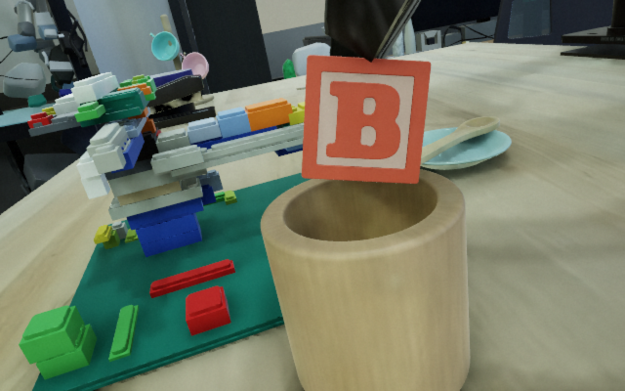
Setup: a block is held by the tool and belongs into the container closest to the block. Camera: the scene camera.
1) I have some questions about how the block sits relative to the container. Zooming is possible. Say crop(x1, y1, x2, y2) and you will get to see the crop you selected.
crop(250, 0, 520, 270)
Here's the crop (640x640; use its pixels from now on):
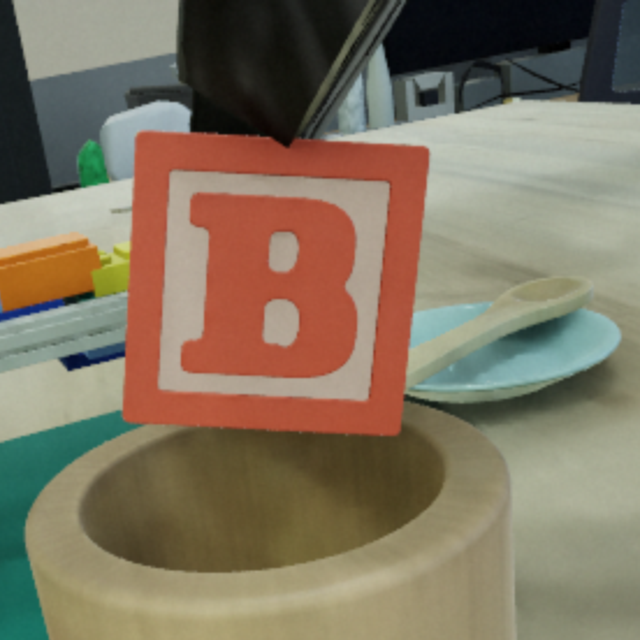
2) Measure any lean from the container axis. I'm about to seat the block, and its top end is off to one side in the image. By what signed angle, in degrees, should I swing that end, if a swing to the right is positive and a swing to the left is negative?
-12.3°
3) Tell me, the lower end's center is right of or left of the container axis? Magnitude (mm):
0.0 mm
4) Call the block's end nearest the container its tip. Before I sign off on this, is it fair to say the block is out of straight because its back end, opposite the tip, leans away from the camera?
Yes
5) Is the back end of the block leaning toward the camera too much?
No
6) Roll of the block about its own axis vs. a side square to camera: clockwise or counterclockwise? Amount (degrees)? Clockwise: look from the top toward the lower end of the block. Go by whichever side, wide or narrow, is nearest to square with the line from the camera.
counterclockwise, 6.6°
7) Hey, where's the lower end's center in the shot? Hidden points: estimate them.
(246, 407)
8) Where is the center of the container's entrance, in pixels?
(256, 476)
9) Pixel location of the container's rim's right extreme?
(440, 450)
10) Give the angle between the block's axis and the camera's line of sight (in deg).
81.7°
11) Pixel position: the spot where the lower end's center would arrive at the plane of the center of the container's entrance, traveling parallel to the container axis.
(256, 477)
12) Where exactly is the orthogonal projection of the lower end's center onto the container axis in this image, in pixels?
(246, 407)
